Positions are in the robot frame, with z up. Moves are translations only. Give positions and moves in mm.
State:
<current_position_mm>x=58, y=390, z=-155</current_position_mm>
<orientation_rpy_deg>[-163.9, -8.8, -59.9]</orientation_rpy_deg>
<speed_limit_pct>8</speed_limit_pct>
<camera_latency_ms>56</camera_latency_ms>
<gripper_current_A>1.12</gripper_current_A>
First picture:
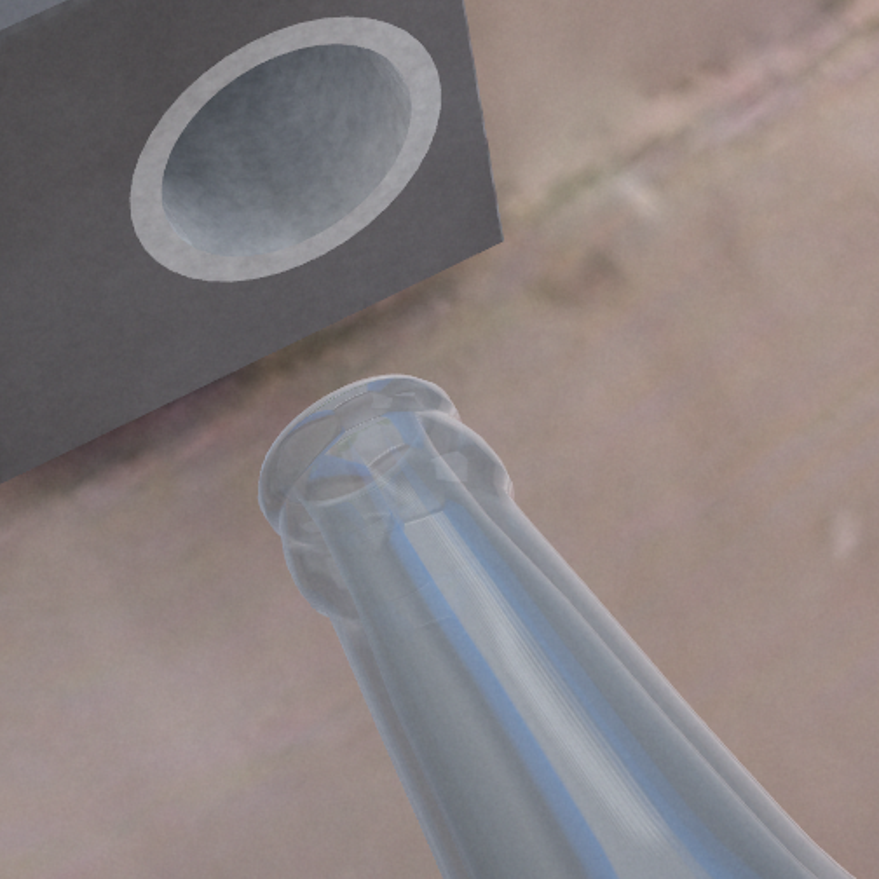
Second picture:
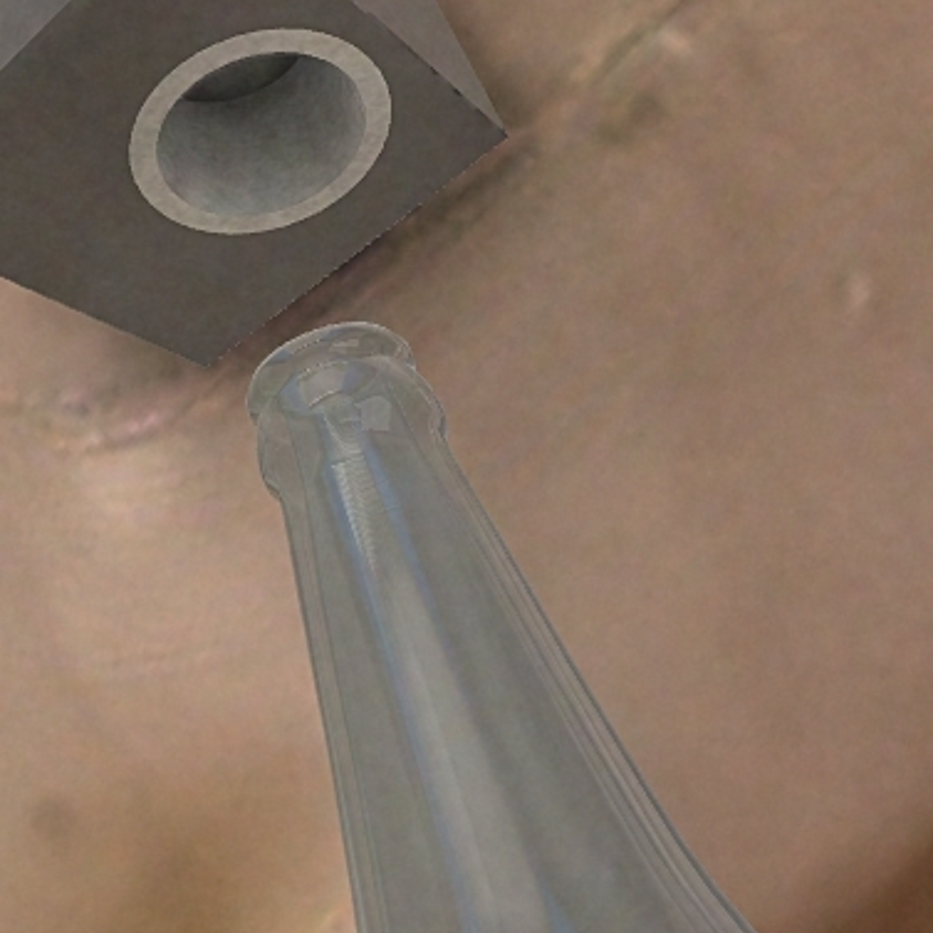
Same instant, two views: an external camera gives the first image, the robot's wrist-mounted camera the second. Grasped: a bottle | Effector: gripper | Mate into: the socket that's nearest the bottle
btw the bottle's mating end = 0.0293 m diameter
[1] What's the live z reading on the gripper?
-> -155 mm

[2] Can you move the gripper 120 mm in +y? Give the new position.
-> x=58, y=510, z=-155
